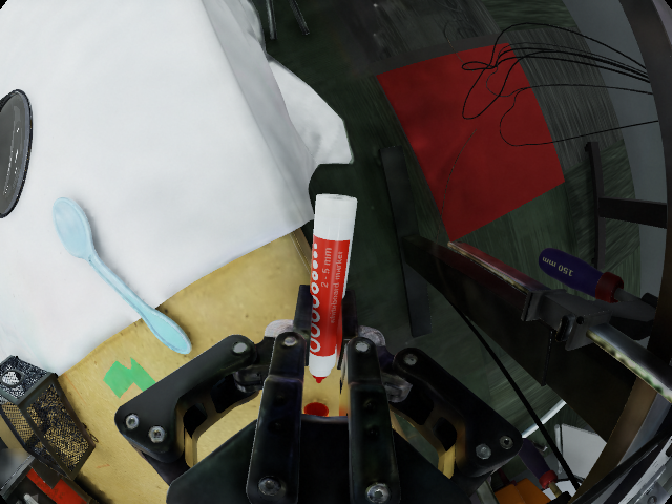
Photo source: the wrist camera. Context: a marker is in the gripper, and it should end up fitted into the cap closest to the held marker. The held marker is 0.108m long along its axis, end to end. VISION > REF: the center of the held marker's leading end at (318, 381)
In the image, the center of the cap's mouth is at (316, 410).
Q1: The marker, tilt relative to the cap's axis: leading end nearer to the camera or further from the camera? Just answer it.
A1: further

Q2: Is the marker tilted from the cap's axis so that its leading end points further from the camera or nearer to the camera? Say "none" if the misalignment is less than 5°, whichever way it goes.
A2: further
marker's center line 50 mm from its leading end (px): (325, 311)
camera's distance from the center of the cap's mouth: 19.8 cm
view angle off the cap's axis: 47°

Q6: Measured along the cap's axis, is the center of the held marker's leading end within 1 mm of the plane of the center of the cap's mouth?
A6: no
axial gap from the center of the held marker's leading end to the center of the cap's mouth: 0.0277 m
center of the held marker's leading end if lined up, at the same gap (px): (318, 377)
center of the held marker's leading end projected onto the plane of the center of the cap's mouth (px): (316, 414)
